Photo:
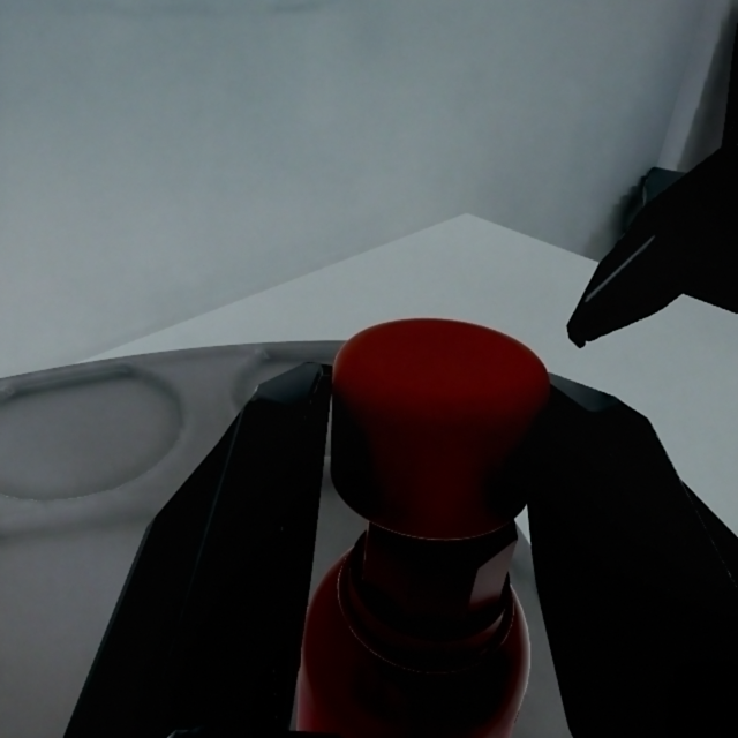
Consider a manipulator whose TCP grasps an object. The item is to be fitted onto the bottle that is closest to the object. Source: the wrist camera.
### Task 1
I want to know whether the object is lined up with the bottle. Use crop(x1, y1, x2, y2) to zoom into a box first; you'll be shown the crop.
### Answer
crop(200, 240, 610, 650)
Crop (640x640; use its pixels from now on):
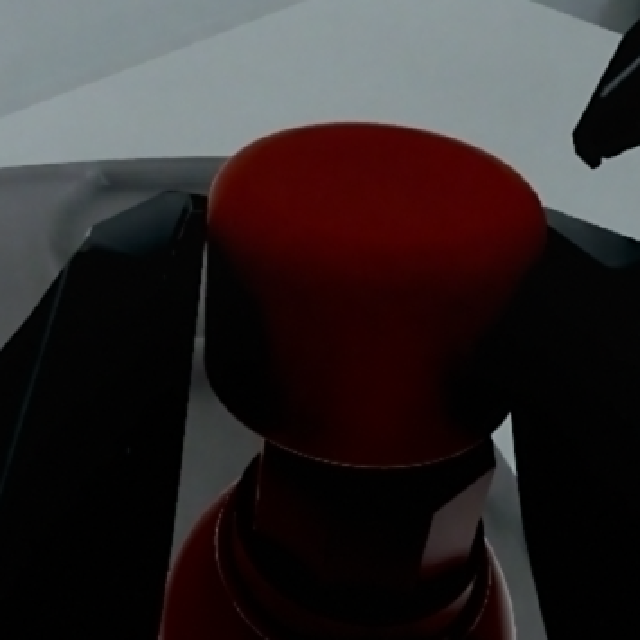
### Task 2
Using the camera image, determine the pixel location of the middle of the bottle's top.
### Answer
(379, 416)
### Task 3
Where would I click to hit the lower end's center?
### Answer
(358, 364)
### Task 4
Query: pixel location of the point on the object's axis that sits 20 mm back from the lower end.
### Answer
(378, 182)
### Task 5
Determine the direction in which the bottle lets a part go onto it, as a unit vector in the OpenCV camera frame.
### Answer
[-0.08, 0.82, 0.56]
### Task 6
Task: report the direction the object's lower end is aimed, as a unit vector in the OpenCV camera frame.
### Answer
[-0.05, 0.89, 0.46]
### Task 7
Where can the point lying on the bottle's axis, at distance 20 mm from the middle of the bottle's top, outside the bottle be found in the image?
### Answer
(410, 265)
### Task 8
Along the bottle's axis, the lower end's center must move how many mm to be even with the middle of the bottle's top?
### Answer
8.5 mm
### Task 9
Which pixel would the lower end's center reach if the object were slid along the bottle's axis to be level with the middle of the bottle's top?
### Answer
(347, 425)
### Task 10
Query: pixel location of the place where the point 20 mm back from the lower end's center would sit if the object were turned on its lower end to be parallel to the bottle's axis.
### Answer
(389, 196)
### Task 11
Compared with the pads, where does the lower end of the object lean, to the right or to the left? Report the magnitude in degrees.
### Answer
Left, 1°
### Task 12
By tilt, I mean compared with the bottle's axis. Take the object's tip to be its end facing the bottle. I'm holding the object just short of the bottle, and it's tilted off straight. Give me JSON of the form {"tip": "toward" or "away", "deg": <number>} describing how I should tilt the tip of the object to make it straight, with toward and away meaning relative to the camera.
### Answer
{"tip": "away", "deg": 6}
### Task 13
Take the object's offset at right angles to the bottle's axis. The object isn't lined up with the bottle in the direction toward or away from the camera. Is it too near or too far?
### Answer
Too near
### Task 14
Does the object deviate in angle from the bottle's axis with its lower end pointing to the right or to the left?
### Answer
Right
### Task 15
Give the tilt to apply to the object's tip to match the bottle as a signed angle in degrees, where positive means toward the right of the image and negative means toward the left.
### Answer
-3°
